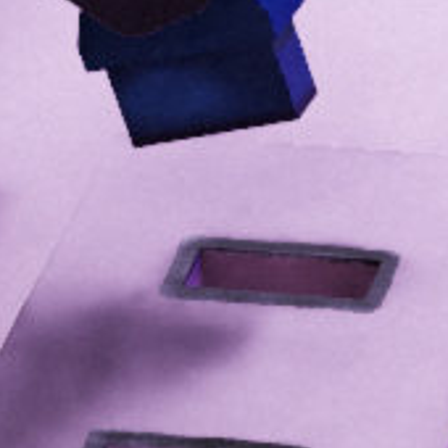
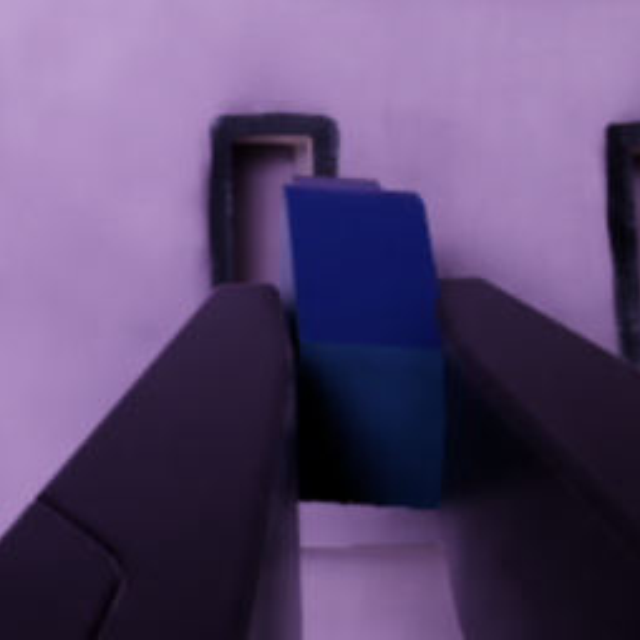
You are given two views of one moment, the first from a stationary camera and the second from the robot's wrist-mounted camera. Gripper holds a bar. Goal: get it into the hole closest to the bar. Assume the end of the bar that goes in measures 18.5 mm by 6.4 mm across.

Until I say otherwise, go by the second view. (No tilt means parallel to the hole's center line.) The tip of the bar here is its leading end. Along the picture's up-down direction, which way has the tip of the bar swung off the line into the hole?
Upward
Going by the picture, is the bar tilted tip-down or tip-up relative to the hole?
tip-up
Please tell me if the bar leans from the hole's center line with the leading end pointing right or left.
Right
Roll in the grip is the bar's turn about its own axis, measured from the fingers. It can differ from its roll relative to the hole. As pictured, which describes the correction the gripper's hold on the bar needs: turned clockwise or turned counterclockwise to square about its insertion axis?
It needs to be turned counterclockwise.
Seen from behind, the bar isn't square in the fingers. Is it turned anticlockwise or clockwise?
clockwise
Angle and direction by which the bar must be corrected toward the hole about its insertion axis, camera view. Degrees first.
3° counterclockwise
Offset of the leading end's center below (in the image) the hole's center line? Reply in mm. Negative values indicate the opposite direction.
4
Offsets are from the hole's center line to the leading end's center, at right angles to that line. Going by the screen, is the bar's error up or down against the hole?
The error is down on the screen.
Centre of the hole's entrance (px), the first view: (282, 273)
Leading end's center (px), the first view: (225, 120)
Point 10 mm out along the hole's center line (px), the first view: (274, 190)
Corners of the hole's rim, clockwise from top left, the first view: (200, 246), (383, 260), (365, 300), (180, 286)
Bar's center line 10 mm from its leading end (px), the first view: (194, 31)
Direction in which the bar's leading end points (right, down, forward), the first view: [0.29, 0.89, 0.34]
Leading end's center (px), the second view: (327, 297)
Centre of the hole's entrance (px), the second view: (274, 245)
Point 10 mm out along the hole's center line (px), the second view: (294, 243)
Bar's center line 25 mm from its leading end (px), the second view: (368, 421)
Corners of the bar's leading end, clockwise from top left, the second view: (292, 174), (377, 180), (363, 420), (278, 414)
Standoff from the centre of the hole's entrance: 19 mm
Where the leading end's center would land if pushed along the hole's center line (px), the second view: (285, 295)
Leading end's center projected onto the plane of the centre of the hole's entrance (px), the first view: (239, 274)
